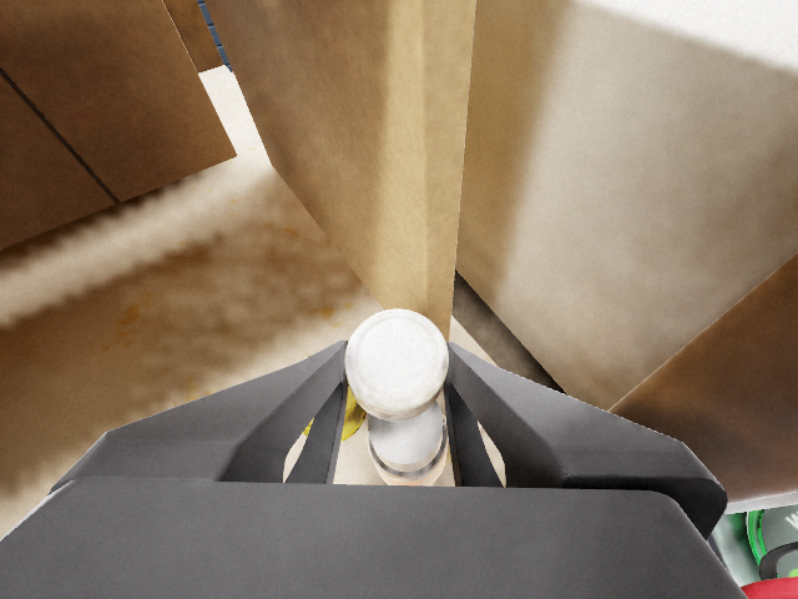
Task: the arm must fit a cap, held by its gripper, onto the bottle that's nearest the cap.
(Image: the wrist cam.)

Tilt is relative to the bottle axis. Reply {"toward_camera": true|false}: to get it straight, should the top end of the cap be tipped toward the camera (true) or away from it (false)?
{"toward_camera": false}
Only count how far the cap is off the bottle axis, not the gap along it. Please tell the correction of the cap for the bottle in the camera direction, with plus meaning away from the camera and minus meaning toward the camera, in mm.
-15 mm
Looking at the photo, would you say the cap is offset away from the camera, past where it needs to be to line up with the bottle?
Yes
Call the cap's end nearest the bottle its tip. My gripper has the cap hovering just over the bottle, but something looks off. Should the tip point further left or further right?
Further right.
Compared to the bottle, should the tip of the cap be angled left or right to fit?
Right.
